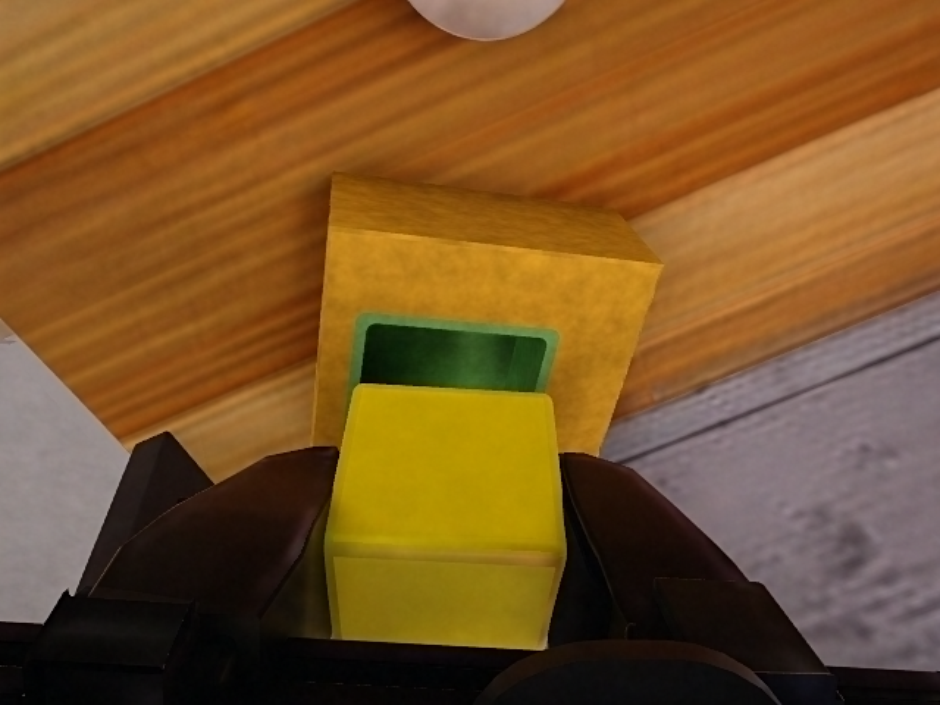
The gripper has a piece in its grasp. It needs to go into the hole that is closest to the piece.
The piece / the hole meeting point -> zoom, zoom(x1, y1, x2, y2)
zoom(100, 145, 660, 705)
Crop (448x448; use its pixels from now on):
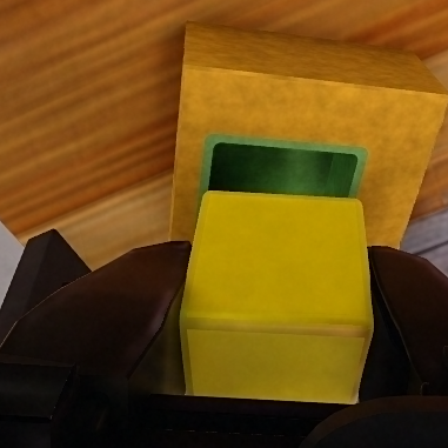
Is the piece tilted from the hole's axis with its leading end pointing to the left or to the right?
right
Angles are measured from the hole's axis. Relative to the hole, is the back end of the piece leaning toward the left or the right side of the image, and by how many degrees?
Toward the left side, 10 degrees
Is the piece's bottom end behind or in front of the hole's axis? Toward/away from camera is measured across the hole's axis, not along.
in front
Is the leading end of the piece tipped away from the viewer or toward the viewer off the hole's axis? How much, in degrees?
toward, 7°
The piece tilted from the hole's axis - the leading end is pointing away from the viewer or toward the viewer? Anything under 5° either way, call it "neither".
toward
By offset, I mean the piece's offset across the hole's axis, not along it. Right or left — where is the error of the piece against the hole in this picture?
Left
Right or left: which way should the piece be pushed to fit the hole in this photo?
It should be pushed to the right.
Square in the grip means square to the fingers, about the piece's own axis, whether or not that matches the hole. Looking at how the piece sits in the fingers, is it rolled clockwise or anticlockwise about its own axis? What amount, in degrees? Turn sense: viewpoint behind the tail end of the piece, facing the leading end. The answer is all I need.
anticlockwise, 1°
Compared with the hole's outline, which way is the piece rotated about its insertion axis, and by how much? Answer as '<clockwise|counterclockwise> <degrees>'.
counterclockwise 7
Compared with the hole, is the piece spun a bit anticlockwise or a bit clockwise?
anticlockwise
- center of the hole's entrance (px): (277, 207)
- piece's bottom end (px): (280, 242)
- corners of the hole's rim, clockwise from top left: (214, 141), (359, 154), (330, 262), (200, 256)
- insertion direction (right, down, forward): [-0.14, -0.52, 0.84]
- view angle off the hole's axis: 36°
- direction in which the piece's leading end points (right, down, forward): [0.02, -0.64, 0.77]
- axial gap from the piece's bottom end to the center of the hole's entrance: 15.4 mm
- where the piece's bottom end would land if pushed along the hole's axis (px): (272, 199)
